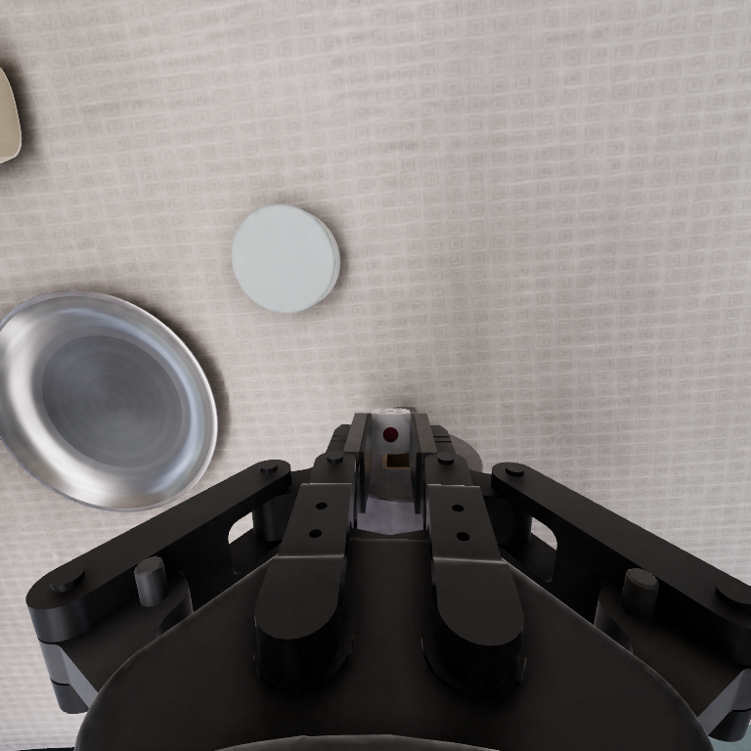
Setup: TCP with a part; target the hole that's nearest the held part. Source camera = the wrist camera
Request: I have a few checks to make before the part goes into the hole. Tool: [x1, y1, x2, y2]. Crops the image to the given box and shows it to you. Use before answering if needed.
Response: [330, 390, 460, 520]
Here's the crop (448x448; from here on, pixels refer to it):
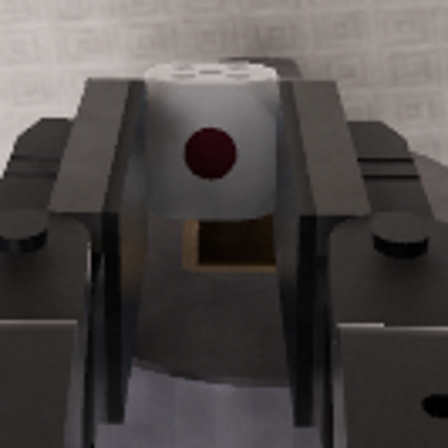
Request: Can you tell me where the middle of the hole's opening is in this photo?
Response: [266, 230]
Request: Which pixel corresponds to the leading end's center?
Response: [211, 204]
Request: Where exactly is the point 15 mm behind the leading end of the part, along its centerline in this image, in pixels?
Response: [210, 83]
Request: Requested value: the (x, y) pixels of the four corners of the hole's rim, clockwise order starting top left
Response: [195, 197], [333, 198], [344, 267], [192, 266]
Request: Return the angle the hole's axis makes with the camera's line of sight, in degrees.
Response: 61°
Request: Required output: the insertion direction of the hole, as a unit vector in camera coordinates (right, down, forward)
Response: [0.02, 0.96, 0.29]
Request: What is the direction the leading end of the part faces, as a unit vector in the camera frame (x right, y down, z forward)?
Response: [0.01, 1.00, 0.08]
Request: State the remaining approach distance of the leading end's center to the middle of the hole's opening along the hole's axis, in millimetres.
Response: 8.1 mm
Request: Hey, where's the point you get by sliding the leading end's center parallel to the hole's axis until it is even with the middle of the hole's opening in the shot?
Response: [212, 263]
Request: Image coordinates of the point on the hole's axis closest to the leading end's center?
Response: [265, 173]
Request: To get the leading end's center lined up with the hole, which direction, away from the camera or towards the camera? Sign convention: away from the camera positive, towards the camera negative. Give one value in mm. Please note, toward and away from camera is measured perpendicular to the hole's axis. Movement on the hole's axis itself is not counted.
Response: 8.4
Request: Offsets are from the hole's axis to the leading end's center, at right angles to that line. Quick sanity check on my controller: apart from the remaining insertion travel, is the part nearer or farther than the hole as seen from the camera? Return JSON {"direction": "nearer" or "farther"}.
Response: {"direction": "nearer"}
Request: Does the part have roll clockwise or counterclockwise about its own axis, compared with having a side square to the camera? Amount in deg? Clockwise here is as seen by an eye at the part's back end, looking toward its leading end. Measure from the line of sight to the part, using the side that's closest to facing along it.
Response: Clockwise, 1°
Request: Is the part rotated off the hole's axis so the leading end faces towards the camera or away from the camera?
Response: Towards
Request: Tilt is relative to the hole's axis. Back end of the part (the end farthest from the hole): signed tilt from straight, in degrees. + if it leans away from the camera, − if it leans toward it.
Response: 12°
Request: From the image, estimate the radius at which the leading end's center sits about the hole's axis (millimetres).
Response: 10.8 mm
